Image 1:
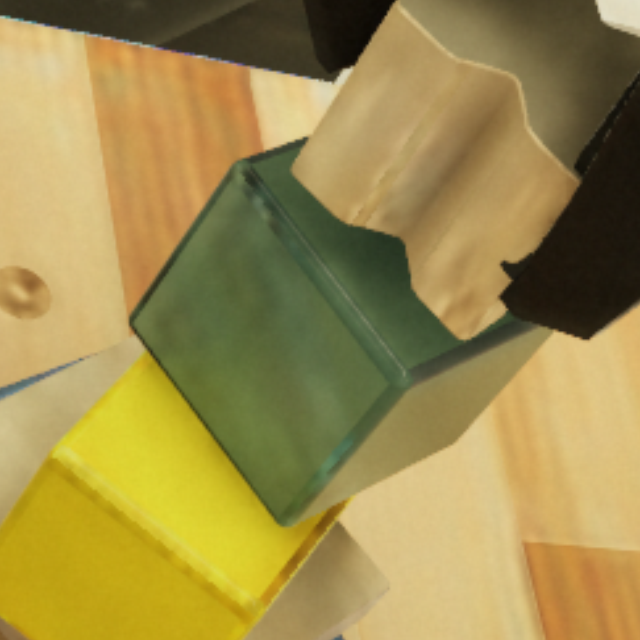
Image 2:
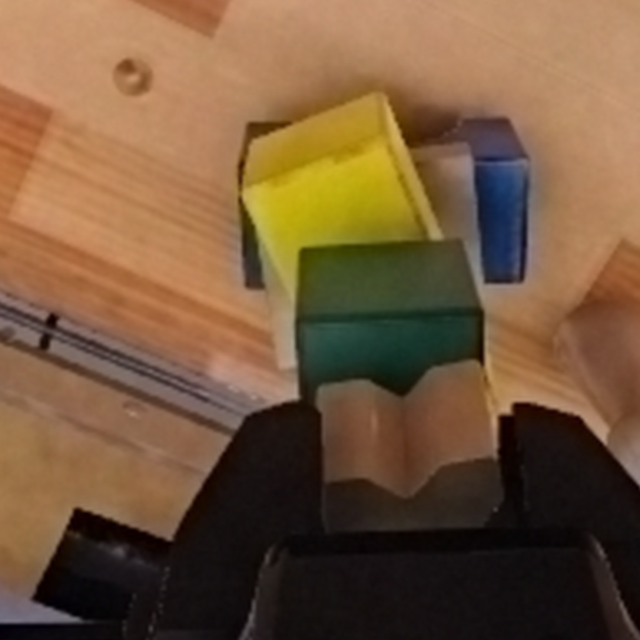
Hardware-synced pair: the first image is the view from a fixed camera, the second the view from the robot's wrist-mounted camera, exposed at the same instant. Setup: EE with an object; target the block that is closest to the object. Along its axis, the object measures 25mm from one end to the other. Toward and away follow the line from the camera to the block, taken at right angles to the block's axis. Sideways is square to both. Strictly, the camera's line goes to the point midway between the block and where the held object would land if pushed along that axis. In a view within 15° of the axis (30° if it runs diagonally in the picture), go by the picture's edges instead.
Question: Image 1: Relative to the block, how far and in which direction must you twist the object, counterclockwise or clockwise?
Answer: Twist it 8° clockwise.

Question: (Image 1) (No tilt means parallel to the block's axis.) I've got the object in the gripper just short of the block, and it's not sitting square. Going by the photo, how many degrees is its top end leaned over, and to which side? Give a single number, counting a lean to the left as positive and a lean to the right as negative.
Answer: 2°

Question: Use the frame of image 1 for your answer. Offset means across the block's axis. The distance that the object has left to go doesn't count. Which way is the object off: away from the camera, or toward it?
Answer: toward

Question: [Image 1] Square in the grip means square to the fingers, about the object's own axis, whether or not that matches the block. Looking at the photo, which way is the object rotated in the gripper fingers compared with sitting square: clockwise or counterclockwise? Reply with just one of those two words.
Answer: counterclockwise

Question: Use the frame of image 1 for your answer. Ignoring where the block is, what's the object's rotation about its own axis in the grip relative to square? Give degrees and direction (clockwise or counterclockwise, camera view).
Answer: 9° counterclockwise

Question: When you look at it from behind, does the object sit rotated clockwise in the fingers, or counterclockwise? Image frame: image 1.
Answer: counterclockwise
